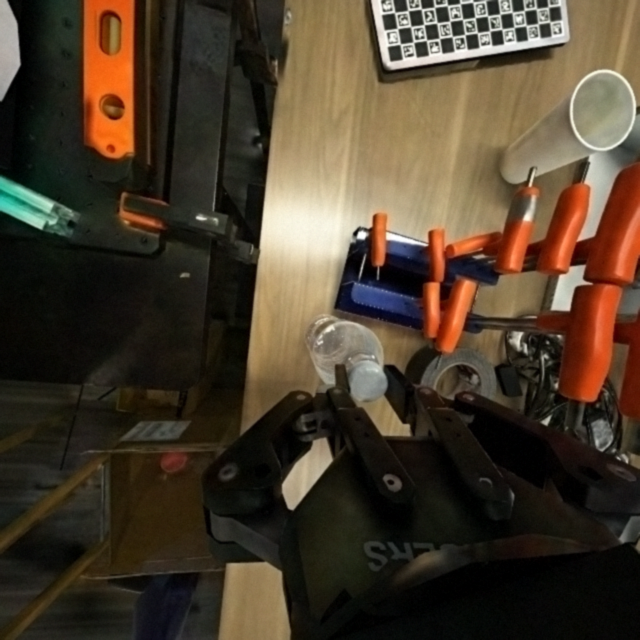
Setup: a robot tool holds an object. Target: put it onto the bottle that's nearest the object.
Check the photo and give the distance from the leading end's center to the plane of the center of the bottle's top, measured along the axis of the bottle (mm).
6.3 mm

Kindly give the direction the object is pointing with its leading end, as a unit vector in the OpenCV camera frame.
[-0.01, -0.33, 0.94]

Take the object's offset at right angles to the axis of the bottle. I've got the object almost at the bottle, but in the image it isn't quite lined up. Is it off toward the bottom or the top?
bottom

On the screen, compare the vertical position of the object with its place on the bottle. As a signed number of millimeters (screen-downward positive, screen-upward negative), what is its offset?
+2.6 mm

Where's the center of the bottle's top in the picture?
x=365, y=370

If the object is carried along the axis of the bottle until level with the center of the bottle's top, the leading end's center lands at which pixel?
x=362, y=374

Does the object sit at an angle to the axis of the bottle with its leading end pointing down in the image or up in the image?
up

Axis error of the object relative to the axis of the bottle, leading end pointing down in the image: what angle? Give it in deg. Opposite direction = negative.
-14

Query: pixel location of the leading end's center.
x=364, y=377

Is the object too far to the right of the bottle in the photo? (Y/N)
N

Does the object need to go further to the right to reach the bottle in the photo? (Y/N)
Y

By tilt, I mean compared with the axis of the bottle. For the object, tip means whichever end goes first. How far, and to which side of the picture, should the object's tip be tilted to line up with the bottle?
6° to the left

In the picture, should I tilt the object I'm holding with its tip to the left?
Yes

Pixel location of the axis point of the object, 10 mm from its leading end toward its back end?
x=367, y=386

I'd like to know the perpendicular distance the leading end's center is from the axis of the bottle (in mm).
3.5 mm
